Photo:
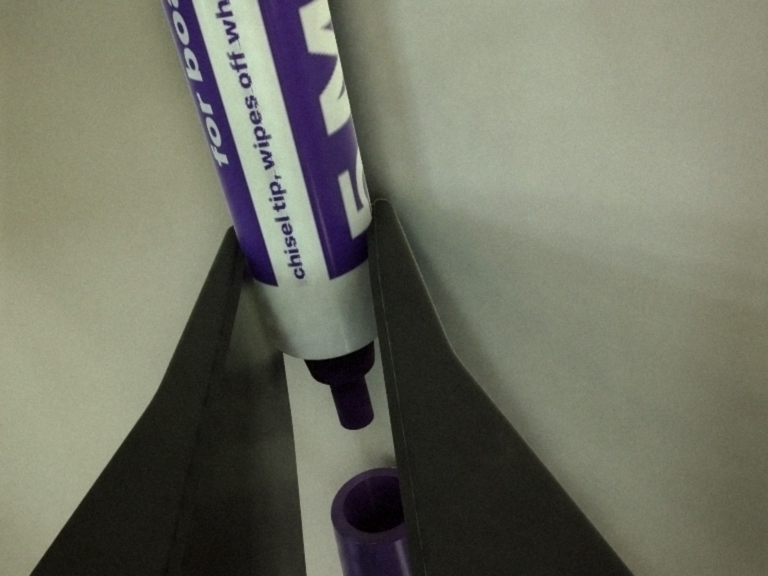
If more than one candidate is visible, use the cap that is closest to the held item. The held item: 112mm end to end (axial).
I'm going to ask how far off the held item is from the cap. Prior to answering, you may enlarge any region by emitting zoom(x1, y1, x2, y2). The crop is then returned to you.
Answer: zoom(220, 186, 610, 576)
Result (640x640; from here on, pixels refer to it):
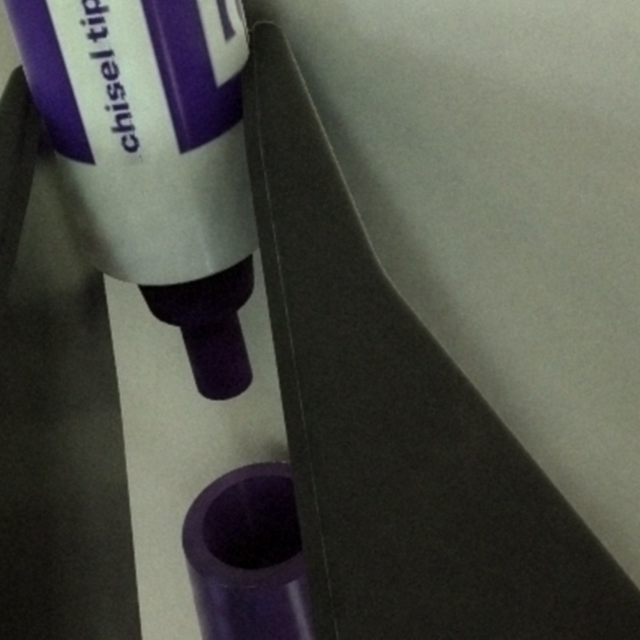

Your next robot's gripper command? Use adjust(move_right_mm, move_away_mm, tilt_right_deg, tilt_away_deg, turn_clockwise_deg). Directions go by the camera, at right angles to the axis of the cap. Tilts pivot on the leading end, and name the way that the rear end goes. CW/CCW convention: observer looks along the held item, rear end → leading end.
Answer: adjust(-0.2, 0.0, 0, -1, 0)

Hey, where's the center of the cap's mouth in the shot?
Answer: (260, 520)

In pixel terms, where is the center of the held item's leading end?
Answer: (229, 397)

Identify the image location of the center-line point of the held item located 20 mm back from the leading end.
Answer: (180, 213)

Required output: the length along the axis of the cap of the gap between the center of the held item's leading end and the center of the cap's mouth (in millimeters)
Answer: 16

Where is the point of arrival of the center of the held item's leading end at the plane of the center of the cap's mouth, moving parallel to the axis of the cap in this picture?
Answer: (262, 519)

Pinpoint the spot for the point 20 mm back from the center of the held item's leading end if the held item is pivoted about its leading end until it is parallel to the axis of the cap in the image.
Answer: (180, 214)

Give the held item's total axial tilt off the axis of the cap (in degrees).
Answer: 1
